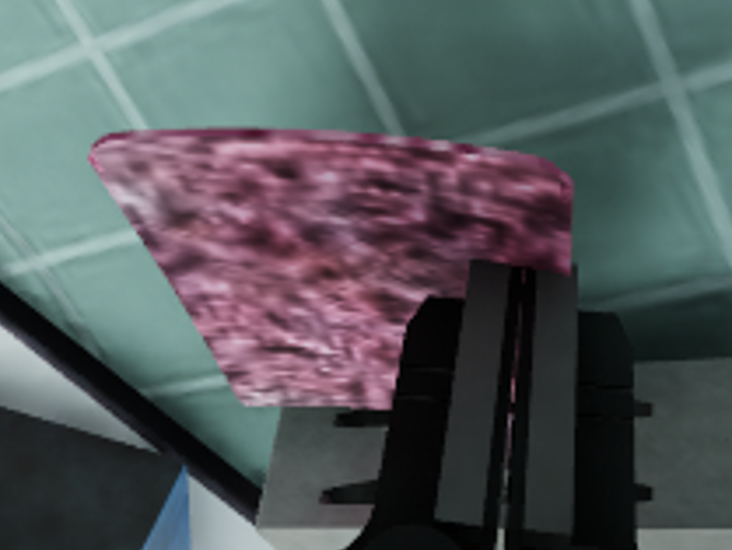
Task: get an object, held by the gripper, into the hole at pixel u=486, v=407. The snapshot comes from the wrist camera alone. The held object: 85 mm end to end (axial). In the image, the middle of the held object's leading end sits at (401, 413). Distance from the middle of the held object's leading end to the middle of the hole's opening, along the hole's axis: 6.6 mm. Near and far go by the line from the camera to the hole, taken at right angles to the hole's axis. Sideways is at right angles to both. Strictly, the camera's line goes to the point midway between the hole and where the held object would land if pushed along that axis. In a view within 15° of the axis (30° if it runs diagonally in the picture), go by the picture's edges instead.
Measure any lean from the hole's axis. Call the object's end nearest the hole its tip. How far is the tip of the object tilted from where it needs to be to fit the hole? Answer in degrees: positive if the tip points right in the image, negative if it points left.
-8°
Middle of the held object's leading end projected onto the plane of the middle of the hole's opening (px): (414, 431)
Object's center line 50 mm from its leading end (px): (361, 285)
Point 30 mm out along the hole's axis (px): (428, 316)
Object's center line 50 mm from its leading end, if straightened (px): (277, 247)
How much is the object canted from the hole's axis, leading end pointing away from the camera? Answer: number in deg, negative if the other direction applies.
15
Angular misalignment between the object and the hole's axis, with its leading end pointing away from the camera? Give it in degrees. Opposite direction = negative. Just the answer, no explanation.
15
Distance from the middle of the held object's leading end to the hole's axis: 13 mm
